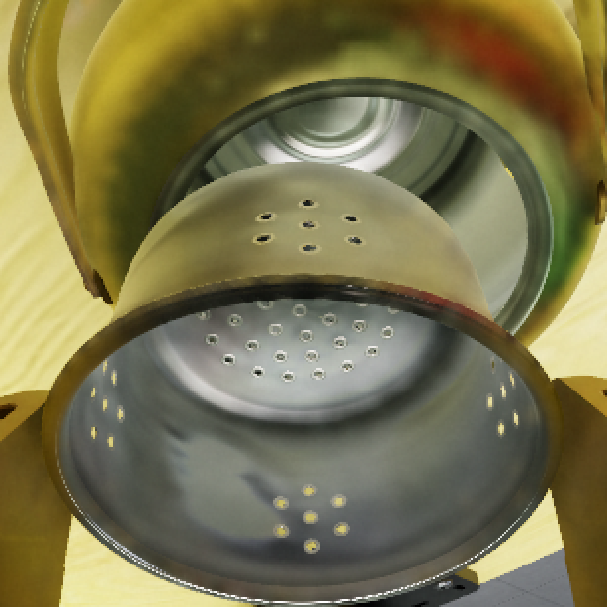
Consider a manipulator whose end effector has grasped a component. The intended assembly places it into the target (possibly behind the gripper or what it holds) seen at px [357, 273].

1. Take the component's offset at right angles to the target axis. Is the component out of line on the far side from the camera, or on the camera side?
On the far side from the camera, 3.4 mm.
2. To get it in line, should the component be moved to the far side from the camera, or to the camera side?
To the camera side, 3.4 mm.
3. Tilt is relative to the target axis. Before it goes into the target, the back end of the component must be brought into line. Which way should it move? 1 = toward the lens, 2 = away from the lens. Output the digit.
2
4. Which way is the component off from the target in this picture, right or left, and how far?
Left, 11.3 mm
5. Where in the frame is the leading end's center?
(301, 309)
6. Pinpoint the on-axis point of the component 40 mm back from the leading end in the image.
(306, 479)
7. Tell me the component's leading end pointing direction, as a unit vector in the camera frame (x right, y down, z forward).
[-0.05, -0.48, 0.88]
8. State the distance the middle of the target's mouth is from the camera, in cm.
12.3 cm
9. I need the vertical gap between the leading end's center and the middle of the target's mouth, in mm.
5.0 mm
